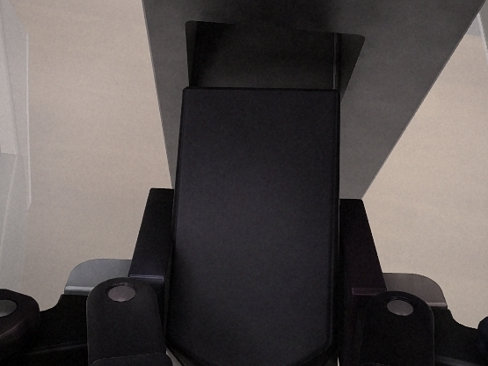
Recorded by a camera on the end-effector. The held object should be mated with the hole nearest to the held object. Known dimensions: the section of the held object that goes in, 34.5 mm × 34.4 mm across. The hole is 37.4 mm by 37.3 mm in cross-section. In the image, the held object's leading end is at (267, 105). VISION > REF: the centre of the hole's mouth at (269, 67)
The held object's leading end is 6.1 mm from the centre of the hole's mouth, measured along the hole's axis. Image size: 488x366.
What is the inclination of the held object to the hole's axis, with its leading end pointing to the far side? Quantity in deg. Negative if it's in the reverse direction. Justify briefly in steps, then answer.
If it were straight, the held object would be seen about 67° from end-on
It's seen about 76° from end-on
Its rear end leans 76 - 67 = 9° to the far side, so its leading end points to the near side
=> -9
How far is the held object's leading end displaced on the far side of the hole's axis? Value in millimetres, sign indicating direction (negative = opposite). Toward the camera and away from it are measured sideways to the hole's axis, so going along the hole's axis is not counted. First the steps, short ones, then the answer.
Leading end at (267, 105), hole at (269, 67)
Gap along the axis ≈ 6.1 mm
Pushed straight in, it lands at (269, 81)
Its miss has a component of 13.7 px to the far side
Scale that way ≈ 1.88 px/mm
Offset = 13.7 / 1.88 = 7.3 mm
=> 7.3
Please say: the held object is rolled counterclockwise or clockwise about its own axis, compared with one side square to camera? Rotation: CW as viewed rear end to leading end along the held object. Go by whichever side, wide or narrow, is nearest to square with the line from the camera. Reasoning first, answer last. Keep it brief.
Across its leading end, its midline runs from (195, 104) to (340, 106)
Square to the camera, that would run from (194, 102) to (340, 108)
So it's rolled about 6° counterclockwise
=> counterclockwise
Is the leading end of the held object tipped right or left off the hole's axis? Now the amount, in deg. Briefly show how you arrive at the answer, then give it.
Leading end at (267, 105)
50 mm back along its center line: (257, 329)
If it were straight, that would be at (253, 327)
The difference has a component of 4.9 px right
At about 4.72 px/mm, that's 4.9 / 4.72 = 1.0 mm
Its rear end leans asin(1.0 / 50) = 1° that way, so its leading end points left
=> left, 1°
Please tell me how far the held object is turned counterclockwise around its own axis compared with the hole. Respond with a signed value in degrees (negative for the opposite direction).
9
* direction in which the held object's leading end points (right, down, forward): [0.04, -0.97, 0.23]
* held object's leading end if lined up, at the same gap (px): (268, 92)
